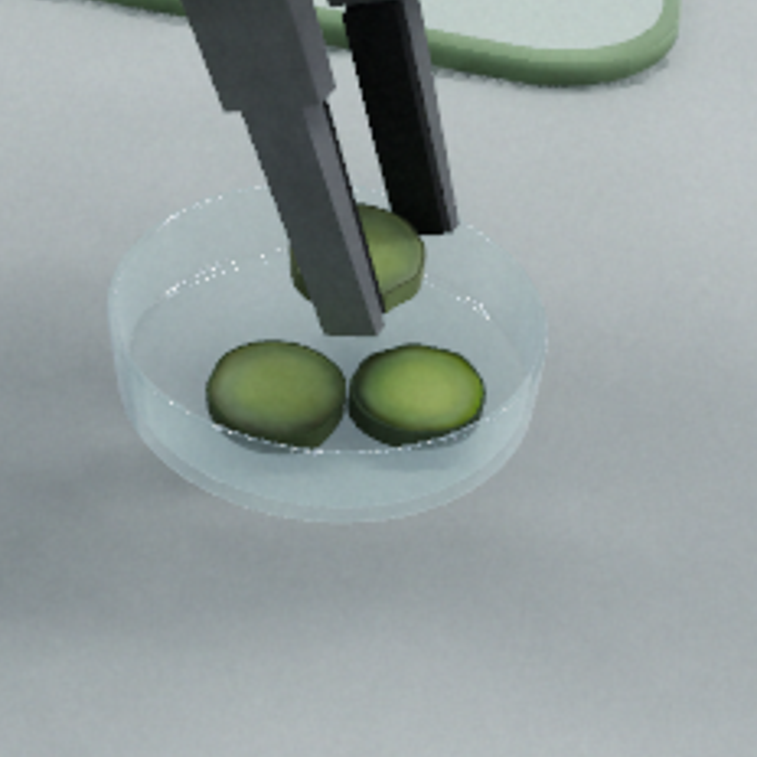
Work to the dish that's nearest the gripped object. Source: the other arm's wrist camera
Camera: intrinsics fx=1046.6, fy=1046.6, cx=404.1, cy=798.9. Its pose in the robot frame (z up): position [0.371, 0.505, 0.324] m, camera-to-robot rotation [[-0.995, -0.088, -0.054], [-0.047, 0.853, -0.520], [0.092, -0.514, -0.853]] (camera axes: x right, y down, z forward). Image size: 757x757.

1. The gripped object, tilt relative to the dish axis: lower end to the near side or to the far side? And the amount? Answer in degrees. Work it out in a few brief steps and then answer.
Lower end at (359, 269)
10 mm back along its center line: (361, 227)
If it were straight, that would be at (362, 226)
The difference has a component of 1.6 px to the near side
At about 2.63 px/mm, that's 1.6 / 2.63 = 0.6 mm
Its upper end leans asin(0.6 / 10) = 3° that way, so its lower end points to the far side
Final answer: 3 deg to the far side
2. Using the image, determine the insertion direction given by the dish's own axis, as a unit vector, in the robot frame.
[0.00, 0.00, -1.00]
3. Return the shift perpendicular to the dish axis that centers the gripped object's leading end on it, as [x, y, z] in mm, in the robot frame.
[5.3, 10.5, 0.0]
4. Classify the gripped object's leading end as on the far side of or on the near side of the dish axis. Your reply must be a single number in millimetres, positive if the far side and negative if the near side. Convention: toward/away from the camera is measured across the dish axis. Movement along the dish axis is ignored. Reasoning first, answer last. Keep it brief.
Lower end at (359, 269), dish at (332, 304)
Gap along the axis ≈ 2.3 mm
Pushed straight in, it lands at (359, 278)
Its miss has a component of 27.4 px to the far side
Scale that way ≈ 2.69 px/mm
Offset = 27.4 / 2.69 = 10.2 mm
Final answer: 10.2
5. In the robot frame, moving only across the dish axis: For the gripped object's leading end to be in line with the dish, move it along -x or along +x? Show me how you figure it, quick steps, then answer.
Move right ≈ -5.8 mm, along [-1.00, -0.05, 0.00]
Move to the far side ≈ -10.2 mm, along [0.05, -1.00, 0.00]
x: -5.8 × -1.0 + -10.2 × 0.05 = 5.3 mm
Final answer: +x
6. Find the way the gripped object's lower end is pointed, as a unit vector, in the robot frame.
[-0.02, -0.06, -1.00]
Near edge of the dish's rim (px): (323, 448)
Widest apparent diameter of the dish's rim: 427 px
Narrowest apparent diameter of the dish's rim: 261 px
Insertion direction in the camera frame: [-0.09, 0.51, 0.85]
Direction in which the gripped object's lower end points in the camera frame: [-0.07, 0.46, 0.88]
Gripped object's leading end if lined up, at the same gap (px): (332, 294)
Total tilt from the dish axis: 4 deg
